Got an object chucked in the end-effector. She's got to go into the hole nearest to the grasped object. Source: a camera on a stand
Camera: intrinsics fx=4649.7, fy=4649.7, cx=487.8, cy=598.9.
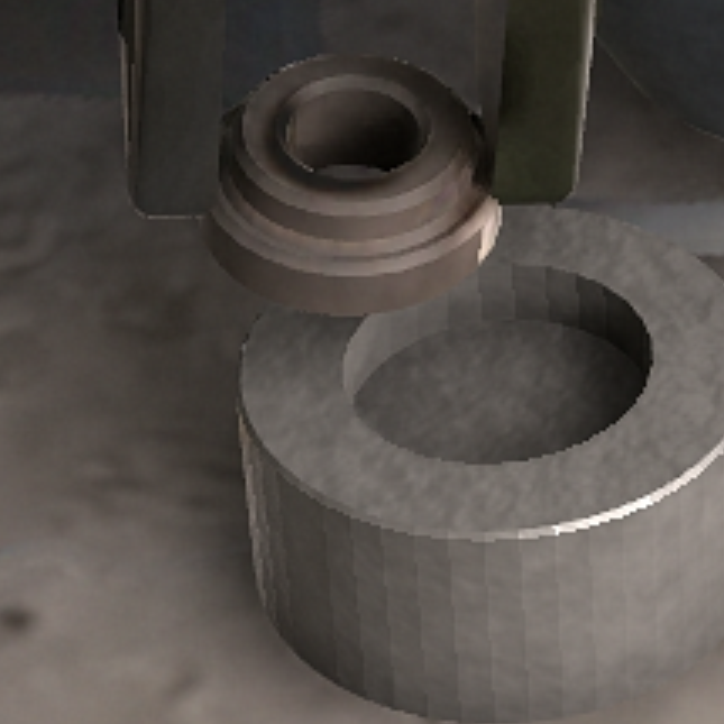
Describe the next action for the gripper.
Tilt the object's tail end 5 degrees left and 6 degrees farther from the camera, pivoting on its bottom. Shift the object 11.4 mm right and 9.1 mm closer to the camera. Then slide it straight in.
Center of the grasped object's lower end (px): (349, 216)
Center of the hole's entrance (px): (497, 361)
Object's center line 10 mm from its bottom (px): (353, 126)
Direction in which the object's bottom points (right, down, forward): [-0.05, 0.68, 0.73]
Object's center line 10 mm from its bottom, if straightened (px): (341, 118)
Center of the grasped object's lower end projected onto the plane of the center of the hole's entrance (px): (356, 302)
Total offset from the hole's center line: 14.6 mm
